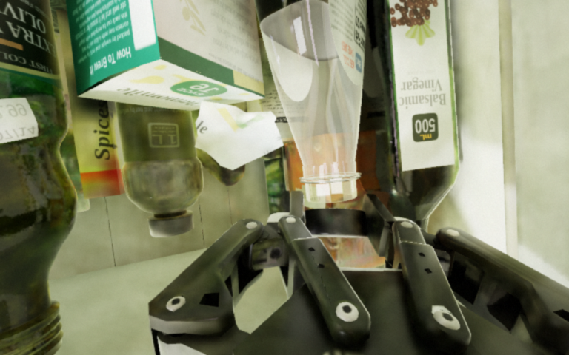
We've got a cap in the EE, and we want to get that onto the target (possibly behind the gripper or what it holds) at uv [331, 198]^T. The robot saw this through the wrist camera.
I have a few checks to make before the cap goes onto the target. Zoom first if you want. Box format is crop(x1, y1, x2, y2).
crop(260, 150, 380, 270)
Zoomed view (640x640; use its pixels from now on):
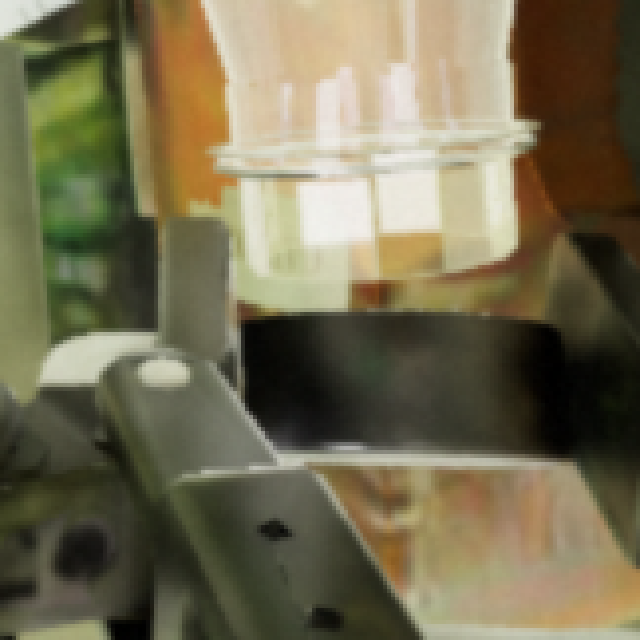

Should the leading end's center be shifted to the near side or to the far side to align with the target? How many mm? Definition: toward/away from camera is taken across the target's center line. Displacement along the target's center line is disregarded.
Unclear from this view: somewhere between 4.0 mm to the far side and 16.0 mm to the far side. A closer look or another angle would help.

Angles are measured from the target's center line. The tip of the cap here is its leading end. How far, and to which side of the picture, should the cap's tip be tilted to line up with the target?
3° to the left

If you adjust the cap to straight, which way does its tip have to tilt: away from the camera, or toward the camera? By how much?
Toward the camera, 20 degrees

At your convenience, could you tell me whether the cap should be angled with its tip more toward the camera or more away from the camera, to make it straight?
Toward

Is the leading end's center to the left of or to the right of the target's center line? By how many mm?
0.7 mm right
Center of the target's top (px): [380, 256]
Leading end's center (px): [391, 329]
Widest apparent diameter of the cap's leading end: 332 px
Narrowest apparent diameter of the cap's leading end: 39 px
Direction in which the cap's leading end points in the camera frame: [0.02, -0.97, 0.25]
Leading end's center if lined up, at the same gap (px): [384, 309]
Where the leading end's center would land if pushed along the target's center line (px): [387, 272]
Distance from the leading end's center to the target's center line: 11.3 mm
